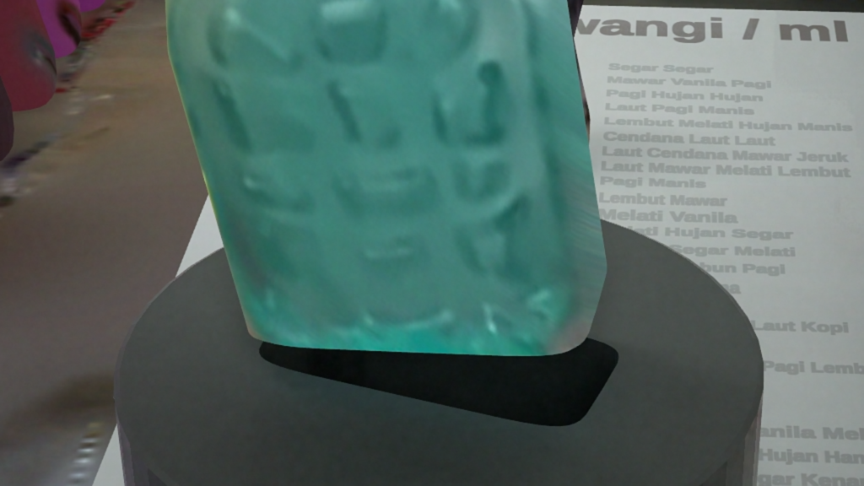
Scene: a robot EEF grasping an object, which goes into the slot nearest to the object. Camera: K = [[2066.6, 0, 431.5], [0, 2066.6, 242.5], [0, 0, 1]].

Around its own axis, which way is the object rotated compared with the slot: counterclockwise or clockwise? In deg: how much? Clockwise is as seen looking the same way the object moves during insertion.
counterclockwise, 8°
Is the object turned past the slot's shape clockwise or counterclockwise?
counterclockwise
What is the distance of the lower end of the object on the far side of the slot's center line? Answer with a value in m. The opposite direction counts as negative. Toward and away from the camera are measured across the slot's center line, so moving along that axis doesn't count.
-0.0024
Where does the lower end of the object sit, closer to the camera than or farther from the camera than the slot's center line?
closer
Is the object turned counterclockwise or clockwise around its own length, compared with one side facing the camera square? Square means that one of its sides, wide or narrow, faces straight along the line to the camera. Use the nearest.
clockwise
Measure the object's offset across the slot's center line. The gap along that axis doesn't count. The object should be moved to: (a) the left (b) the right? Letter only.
b
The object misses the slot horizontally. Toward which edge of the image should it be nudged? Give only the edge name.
right
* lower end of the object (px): (428, 304)
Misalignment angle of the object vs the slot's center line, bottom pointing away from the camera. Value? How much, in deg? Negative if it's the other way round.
6
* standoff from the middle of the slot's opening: 0.0115 m
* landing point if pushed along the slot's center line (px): (429, 360)
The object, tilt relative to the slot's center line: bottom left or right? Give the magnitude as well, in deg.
right, 8°
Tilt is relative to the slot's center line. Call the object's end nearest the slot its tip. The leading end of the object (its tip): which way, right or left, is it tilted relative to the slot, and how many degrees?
Right, 8°
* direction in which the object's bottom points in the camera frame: [0.17, 0.79, 0.59]
